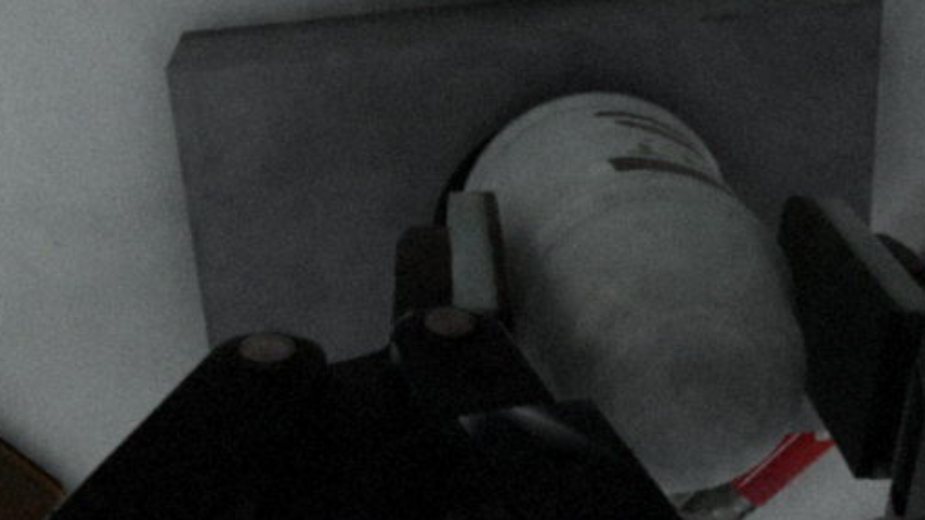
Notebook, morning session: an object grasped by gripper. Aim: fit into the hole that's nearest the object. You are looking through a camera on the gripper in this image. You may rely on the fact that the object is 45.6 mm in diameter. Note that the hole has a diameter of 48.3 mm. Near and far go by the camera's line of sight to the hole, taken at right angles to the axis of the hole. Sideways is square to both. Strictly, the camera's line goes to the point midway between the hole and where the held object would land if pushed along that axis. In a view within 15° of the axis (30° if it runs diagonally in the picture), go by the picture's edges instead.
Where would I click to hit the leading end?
(591, 224)

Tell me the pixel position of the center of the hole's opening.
(568, 240)

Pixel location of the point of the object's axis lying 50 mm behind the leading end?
(653, 328)

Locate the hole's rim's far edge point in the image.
(627, 346)

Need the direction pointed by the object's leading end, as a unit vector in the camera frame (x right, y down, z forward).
[-0.01, -0.25, 0.97]

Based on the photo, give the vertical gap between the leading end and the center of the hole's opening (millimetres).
4.4 mm

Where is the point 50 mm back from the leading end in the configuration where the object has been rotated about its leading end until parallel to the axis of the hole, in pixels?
(674, 364)

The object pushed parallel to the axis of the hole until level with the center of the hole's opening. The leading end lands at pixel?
(586, 215)

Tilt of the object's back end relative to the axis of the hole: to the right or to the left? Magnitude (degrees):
0 degrees

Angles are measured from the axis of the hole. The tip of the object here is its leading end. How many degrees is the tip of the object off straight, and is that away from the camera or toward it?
7°, away from the camera

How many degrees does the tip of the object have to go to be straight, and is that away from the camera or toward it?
7°, toward the camera

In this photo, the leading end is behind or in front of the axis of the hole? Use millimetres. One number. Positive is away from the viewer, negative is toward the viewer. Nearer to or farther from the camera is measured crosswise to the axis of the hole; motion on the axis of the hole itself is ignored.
-2.7

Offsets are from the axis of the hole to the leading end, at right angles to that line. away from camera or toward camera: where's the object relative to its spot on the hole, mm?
toward camera, 2.7 mm
